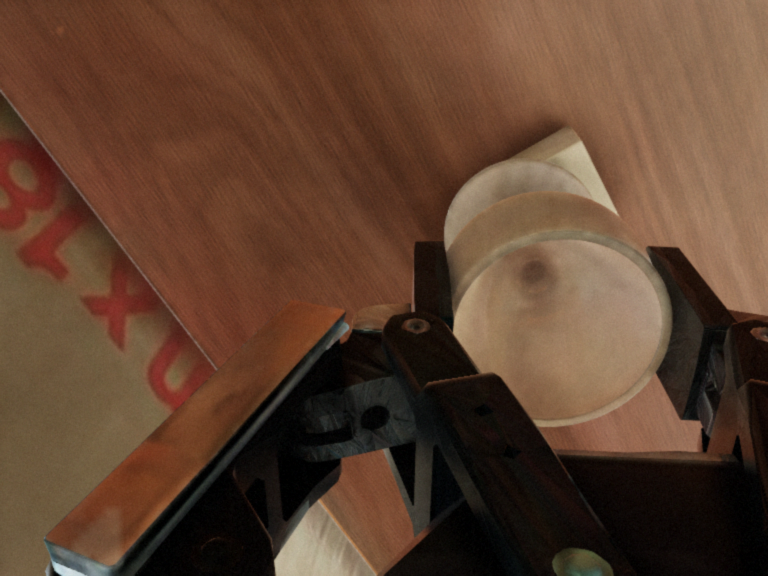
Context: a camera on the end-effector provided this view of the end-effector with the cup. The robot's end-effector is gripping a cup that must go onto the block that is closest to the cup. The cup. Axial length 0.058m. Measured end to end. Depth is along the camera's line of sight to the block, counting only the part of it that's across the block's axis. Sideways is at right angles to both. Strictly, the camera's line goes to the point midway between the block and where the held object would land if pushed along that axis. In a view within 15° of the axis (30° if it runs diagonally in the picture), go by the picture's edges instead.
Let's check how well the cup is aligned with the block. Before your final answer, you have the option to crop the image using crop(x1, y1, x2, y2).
crop(240, 40, 630, 430)
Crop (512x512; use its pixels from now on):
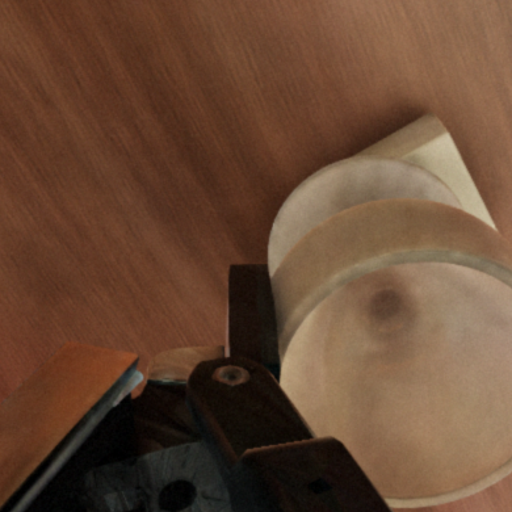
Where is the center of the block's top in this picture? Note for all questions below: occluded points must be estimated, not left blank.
[413, 223]
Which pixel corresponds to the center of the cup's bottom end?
[366, 249]
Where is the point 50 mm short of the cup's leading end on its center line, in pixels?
[407, 365]
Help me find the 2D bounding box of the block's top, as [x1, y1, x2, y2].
[319, 130, 505, 308]
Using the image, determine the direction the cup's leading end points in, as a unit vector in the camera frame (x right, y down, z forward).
[0.04, -0.45, 0.89]
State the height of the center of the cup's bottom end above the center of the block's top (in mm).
4 mm
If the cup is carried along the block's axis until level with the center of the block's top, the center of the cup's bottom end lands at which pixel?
[363, 242]
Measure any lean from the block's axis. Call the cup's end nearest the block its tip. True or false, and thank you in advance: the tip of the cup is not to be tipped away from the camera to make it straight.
True
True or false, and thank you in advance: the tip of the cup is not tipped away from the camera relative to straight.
False
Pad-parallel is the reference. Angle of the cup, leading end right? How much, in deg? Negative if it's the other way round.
0
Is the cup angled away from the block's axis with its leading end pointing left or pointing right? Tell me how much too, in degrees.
Right, 1°
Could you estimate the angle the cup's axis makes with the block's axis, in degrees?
4°
